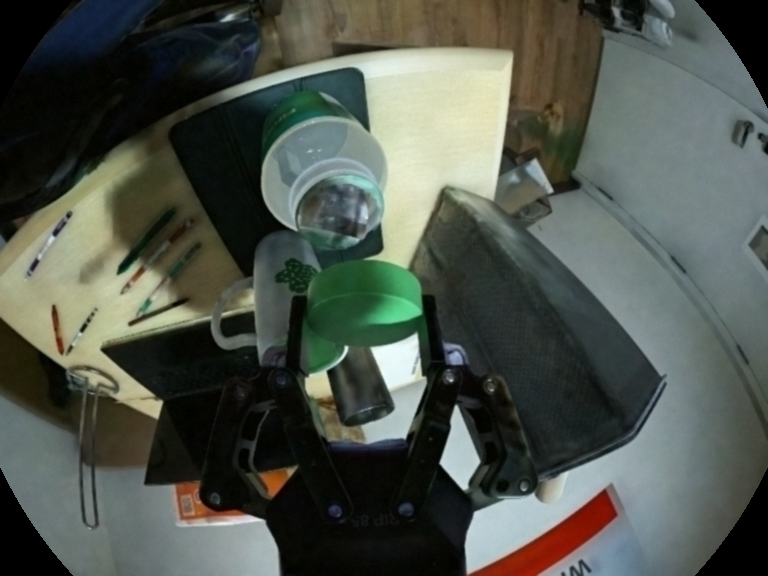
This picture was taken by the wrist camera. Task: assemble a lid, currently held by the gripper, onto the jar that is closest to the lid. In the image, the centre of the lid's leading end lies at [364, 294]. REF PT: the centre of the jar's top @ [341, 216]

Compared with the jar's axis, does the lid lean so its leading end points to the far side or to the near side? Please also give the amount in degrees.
near side, 2°

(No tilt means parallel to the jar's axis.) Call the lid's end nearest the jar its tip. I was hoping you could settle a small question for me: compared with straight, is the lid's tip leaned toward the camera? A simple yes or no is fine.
Yes

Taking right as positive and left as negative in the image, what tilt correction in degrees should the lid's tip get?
-18°

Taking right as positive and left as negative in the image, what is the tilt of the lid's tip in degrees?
18°

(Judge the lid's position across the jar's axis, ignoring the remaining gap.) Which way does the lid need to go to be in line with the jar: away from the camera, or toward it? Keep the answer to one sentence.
It needs to go toward the camera.

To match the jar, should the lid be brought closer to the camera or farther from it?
Closer

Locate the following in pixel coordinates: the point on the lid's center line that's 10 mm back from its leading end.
[364, 311]

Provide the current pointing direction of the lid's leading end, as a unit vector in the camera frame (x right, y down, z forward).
[-0.04, -0.83, 0.55]

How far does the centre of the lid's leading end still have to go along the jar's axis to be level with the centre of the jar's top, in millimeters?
29.7 mm

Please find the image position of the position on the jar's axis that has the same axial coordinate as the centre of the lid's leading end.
[356, 252]

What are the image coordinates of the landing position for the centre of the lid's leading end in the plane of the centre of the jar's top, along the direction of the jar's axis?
[349, 258]

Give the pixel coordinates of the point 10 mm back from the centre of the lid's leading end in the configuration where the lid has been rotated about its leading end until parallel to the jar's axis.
[370, 309]
